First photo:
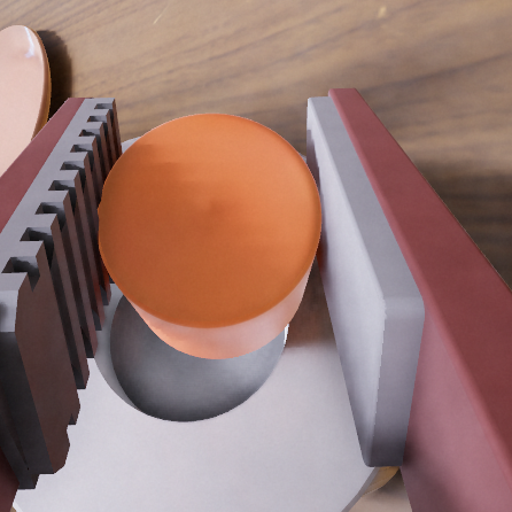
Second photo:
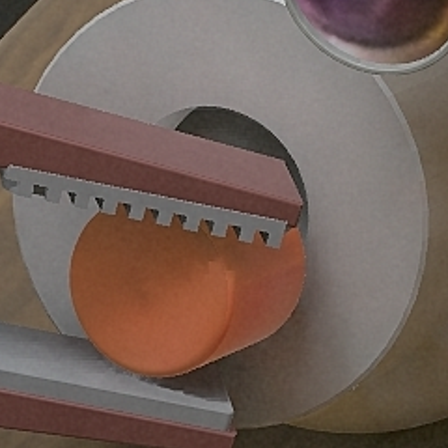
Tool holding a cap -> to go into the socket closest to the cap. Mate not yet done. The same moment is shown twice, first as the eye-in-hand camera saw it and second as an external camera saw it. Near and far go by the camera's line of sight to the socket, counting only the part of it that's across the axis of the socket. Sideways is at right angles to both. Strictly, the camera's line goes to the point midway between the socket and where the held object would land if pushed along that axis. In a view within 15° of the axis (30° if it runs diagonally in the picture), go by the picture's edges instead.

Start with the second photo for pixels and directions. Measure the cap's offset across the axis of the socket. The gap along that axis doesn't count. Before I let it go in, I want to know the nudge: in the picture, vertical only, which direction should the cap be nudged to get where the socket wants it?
Up
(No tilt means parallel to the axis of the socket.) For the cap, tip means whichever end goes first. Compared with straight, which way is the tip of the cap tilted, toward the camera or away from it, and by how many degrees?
Toward the camera, 3°
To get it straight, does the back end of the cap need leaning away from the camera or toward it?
Toward the camera
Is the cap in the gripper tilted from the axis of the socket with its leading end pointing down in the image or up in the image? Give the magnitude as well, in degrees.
2 degrees down
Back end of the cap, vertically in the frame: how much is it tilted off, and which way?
2°, up
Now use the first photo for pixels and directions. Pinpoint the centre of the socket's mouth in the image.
[188, 309]
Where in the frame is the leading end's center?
[218, 265]
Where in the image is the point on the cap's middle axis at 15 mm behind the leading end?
[212, 233]
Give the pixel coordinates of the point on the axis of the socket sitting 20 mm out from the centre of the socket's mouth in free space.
[171, 268]
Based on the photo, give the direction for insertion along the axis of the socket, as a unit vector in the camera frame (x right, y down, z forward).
[0.04, 0.53, 0.85]
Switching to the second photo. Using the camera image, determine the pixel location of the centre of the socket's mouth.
[212, 208]
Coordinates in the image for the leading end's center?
[223, 257]
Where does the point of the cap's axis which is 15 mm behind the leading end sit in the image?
[177, 276]
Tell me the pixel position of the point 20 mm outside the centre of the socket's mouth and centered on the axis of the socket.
[157, 232]
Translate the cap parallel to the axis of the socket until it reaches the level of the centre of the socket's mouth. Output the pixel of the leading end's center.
[235, 252]
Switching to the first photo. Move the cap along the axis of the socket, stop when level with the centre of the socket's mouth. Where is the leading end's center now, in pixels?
[220, 274]
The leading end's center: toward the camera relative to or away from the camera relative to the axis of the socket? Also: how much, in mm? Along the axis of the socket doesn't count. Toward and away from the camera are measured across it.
3.9 mm away
